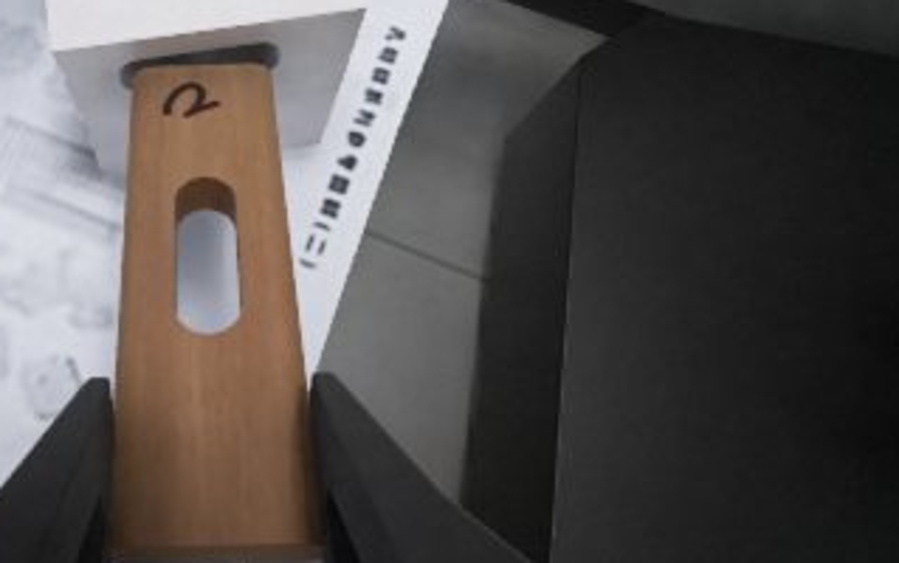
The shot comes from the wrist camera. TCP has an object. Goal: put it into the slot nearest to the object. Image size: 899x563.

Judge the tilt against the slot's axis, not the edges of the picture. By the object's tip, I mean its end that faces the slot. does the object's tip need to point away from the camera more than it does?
no
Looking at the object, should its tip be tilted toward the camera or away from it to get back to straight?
toward
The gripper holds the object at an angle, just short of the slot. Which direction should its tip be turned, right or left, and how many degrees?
Left, 5 degrees
